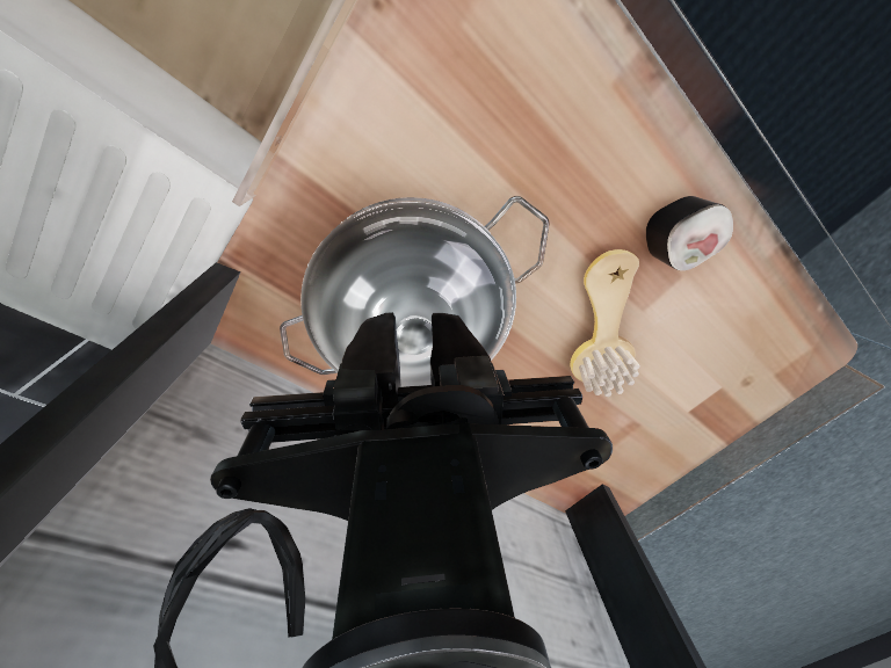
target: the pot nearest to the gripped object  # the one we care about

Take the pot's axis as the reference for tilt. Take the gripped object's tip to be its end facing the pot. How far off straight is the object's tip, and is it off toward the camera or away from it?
1.7°, away from the camera

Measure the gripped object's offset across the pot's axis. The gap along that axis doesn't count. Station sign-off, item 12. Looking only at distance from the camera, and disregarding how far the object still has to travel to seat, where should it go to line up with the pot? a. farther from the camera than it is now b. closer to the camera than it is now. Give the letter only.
a

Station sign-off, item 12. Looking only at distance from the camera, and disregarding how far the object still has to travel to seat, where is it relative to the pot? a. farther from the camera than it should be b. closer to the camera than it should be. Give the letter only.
b

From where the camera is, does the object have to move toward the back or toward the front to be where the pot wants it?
back
